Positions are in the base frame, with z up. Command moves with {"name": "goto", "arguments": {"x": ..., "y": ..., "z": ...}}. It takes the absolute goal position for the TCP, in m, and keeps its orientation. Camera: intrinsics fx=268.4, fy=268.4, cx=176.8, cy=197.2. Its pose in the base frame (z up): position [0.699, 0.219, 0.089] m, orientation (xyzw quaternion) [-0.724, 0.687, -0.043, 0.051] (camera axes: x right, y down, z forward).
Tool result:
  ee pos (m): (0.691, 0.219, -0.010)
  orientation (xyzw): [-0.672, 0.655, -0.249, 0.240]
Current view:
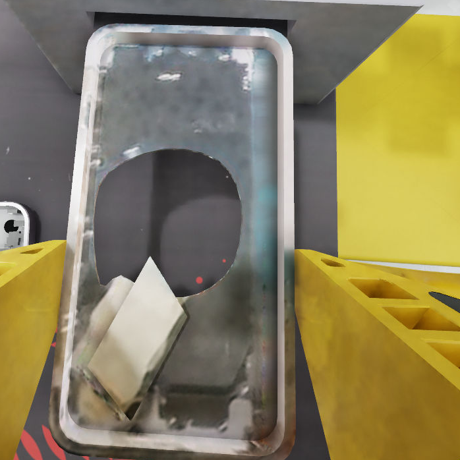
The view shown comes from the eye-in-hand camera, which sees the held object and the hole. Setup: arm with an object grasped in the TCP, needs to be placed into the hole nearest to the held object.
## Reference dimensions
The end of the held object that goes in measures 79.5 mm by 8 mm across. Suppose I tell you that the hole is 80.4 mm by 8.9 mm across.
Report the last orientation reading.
[-0.672, 0.655, -0.249, 0.240]
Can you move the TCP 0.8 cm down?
{"name": "goto", "arguments": {"x": 0.691, "y": 0.219, "z": -0.018}}
